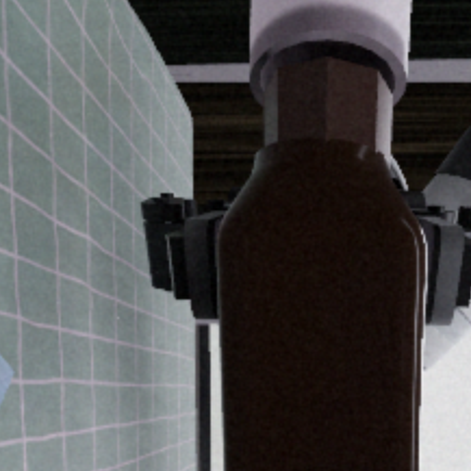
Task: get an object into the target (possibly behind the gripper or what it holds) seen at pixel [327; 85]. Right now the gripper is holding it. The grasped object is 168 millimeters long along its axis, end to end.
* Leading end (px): x=328, y=94
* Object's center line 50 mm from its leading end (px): x=325, y=312
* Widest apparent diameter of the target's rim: 136 px
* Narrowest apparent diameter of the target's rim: 79 px
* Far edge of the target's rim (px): x=326, y=119
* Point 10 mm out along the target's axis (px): x=326, y=130
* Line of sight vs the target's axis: 62°
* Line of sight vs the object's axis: 65°
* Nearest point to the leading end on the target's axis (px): x=327, y=94
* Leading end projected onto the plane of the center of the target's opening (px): x=328, y=84
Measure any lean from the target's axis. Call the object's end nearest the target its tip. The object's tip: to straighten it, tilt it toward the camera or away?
Away, by 3°.
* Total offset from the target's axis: 0 mm
